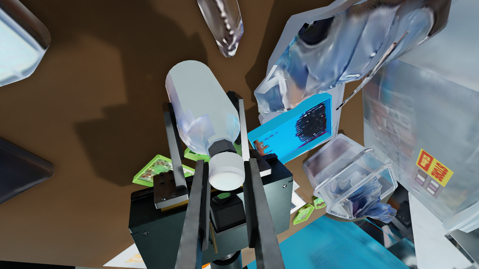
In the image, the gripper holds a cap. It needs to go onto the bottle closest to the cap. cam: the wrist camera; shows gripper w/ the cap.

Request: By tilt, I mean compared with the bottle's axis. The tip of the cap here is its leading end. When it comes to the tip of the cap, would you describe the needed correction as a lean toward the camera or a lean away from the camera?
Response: Toward

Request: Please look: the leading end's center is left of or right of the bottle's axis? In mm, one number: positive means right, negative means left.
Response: -0.4

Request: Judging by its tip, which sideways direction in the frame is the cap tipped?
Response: Right

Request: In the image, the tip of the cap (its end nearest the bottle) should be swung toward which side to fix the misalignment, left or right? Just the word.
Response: left
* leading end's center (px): [226, 164]
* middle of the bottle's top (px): [225, 158]
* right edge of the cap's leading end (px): [243, 160]
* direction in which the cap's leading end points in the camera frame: [-0.08, -0.67, 0.74]
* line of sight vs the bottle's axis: 52°
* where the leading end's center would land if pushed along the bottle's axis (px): [224, 160]
